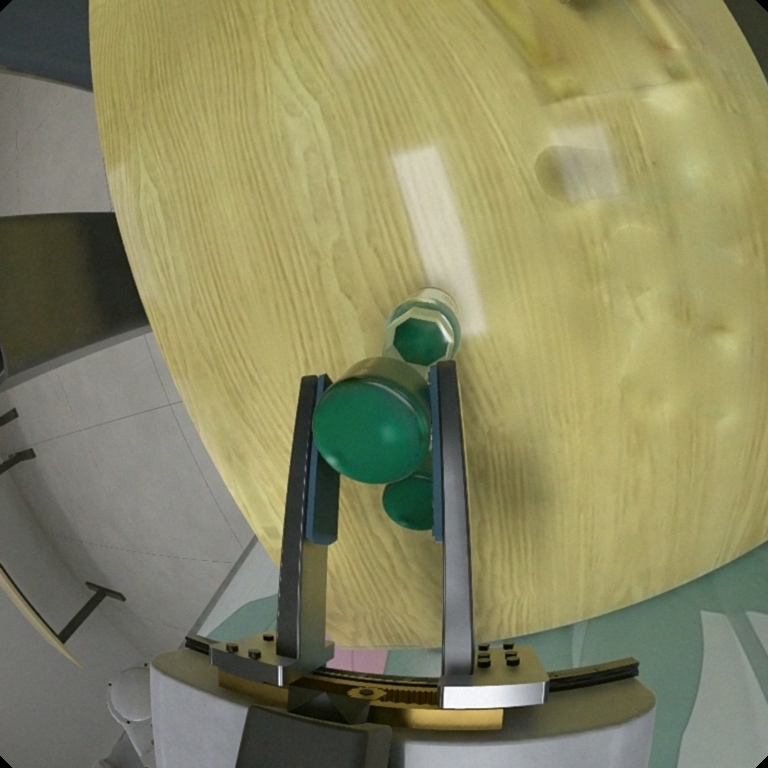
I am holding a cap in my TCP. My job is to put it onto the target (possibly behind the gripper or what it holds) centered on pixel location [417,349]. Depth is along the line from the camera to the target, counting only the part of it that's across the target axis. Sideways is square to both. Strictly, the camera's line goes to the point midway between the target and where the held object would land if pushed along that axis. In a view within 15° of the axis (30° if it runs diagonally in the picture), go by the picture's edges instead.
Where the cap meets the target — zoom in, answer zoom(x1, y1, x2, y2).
zoom(310, 270, 510, 470)
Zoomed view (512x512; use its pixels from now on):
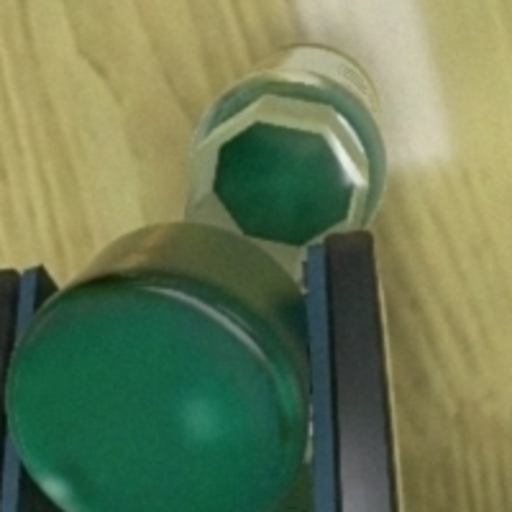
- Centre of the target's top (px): (275, 203)
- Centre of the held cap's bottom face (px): (187, 345)
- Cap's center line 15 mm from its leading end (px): (164, 394)
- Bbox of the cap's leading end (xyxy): [63, 221, 316, 458]
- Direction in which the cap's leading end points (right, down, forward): [0.18, -0.33, 0.93]
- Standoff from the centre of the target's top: 25 mm
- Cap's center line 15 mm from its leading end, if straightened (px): (164, 394)
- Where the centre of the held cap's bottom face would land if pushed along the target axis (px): (216, 284)

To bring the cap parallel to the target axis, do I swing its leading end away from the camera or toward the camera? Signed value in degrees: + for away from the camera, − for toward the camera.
0

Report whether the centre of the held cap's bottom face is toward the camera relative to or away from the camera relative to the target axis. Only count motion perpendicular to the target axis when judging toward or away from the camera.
Away

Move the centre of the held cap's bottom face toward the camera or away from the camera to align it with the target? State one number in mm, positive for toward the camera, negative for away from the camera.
16
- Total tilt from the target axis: 0°
